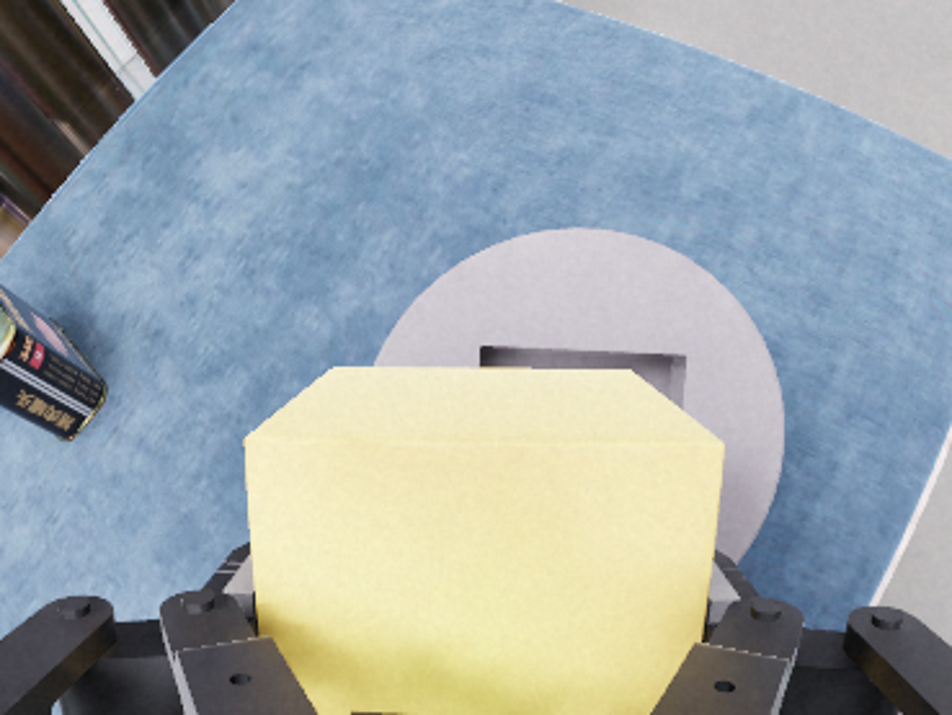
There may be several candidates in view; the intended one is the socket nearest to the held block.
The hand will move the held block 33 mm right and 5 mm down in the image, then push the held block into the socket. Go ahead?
Yes. It's already straight, so go ahead.
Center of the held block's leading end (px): x=480, y=511
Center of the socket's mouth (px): x=578, y=452
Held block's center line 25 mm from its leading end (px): x=480, y=551
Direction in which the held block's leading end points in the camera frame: [0.05, -0.15, 0.99]
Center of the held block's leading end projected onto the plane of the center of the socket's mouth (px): x=480, y=437
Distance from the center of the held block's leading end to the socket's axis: 34 mm
